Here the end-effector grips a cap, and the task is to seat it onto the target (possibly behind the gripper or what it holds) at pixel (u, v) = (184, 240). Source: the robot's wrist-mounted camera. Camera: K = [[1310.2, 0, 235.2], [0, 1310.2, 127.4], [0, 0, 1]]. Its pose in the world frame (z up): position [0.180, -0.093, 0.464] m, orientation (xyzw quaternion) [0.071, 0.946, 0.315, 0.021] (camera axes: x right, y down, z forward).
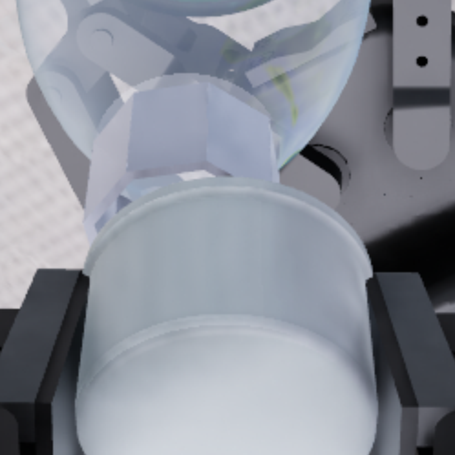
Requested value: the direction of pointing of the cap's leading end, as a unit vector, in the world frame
[-0.01, -0.01, -1.00]
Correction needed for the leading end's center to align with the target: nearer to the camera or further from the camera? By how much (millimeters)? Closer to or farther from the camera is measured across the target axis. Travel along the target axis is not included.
9 mm further
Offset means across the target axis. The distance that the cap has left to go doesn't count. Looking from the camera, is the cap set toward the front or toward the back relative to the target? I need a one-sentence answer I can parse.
It is set toward the front.
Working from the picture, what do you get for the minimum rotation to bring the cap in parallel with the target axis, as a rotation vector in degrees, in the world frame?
[1, 0, 0]
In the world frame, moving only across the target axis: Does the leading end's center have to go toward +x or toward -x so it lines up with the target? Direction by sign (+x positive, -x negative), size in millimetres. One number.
7
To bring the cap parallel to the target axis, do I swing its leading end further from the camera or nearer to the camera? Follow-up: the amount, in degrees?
0.6 degrees further
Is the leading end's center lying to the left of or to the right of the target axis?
Right
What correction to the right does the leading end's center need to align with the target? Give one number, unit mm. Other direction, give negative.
-6
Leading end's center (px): (227, 286)
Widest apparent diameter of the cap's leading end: 290 px
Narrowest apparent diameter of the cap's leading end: 209 px
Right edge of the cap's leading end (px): (372, 290)
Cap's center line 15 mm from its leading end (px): (226, 383)
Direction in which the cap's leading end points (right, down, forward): [0.00, -0.61, 0.79]
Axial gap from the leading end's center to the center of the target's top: 18 mm
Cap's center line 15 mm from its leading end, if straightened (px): (227, 383)
